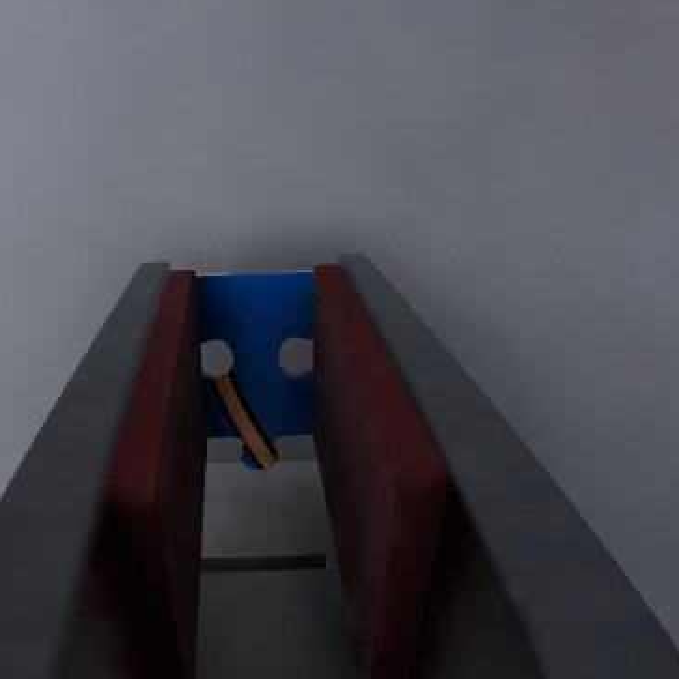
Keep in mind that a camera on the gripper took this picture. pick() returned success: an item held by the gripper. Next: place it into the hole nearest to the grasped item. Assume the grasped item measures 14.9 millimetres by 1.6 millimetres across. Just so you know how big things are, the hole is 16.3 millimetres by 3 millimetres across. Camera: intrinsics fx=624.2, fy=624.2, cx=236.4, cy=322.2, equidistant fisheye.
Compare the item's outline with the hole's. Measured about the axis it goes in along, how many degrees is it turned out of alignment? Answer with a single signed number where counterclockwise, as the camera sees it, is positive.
-3 degrees
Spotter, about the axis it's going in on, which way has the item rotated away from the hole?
Clockwise
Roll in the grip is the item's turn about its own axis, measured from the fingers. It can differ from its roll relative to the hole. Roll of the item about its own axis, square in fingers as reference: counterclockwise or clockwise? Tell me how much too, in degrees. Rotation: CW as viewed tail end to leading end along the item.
clockwise, 2°
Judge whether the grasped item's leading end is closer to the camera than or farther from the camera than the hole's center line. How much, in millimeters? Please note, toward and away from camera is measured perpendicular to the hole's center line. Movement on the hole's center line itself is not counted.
farther, 11 mm
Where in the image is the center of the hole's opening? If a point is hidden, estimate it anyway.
(259, 563)
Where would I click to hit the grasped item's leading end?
(260, 467)
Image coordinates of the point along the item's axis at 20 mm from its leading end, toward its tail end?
(254, 313)
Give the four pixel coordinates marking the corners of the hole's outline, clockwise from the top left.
(190, 558), (327, 553), (330, 567), (189, 572)
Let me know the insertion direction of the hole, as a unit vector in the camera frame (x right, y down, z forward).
[0.02, 0.98, 0.22]
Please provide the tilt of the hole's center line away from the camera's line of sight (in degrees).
55°
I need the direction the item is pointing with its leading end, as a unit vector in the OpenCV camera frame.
[0.05, 0.97, 0.22]
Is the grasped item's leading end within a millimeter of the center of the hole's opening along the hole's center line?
no
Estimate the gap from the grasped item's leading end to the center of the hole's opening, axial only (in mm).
8 mm
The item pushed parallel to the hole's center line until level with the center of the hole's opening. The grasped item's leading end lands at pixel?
(260, 518)
